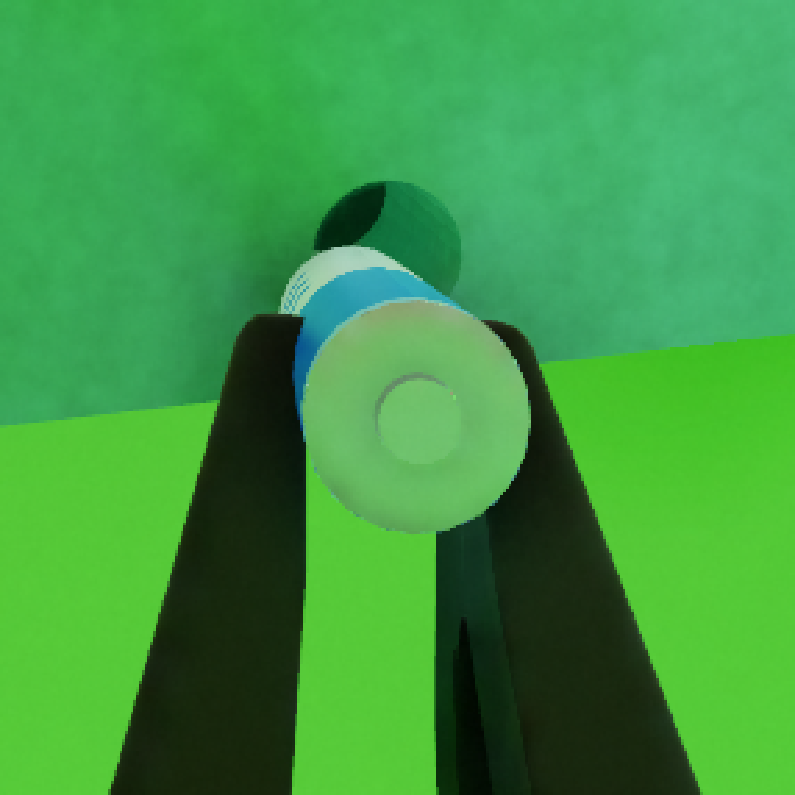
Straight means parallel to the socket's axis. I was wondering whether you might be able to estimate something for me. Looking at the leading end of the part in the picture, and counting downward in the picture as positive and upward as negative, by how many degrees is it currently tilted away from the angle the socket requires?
+9°
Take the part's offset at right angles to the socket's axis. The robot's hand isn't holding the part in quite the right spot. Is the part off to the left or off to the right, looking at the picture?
It's off to the left.
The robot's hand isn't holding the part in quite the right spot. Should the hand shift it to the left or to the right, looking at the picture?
It should shift it to the right.
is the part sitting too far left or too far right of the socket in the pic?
too far left
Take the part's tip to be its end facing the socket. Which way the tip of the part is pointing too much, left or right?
It points too much to the right.
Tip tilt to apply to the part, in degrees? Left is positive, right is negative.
+7°
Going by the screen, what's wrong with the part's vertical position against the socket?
It's low
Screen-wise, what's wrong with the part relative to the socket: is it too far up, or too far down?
It's too far down on the screen.
